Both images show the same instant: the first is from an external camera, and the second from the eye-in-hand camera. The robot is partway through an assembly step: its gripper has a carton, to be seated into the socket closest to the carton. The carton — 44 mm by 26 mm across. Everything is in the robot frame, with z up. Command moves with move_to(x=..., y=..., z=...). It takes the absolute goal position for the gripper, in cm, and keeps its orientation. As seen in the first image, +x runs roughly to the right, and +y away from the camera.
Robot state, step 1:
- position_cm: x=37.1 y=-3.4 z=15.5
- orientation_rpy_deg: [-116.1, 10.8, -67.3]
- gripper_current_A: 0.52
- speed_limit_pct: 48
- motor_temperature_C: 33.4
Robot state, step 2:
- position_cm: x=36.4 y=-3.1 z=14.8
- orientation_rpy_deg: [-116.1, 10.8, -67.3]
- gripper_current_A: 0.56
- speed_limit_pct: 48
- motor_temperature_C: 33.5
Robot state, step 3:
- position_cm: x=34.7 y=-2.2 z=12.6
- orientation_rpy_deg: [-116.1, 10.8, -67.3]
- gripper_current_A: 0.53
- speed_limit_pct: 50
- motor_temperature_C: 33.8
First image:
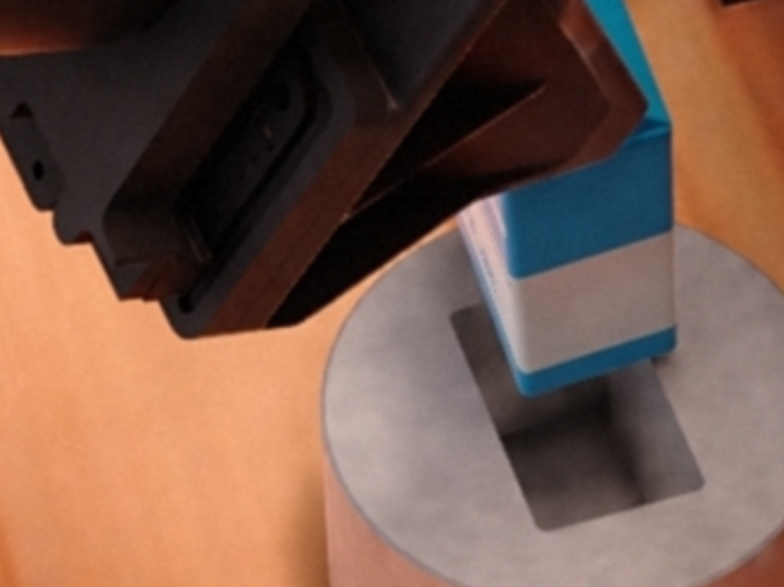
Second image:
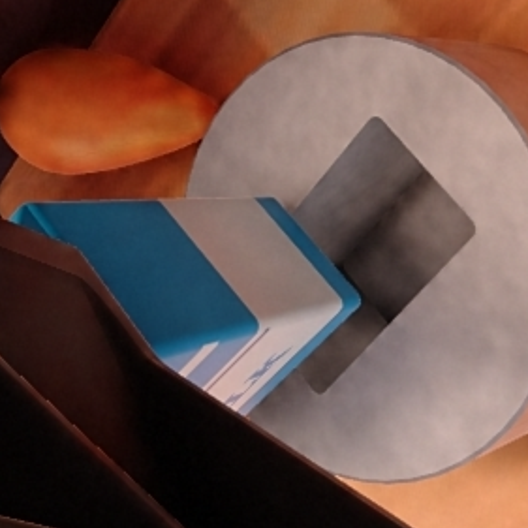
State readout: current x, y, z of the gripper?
x=34.7 y=-2.2 z=12.6
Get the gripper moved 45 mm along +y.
move_to(x=34.7, y=2.3, z=12.6)
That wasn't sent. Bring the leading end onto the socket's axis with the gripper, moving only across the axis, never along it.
move_to(x=34.8, y=-4.5, z=12.6)
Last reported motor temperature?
33.8 C
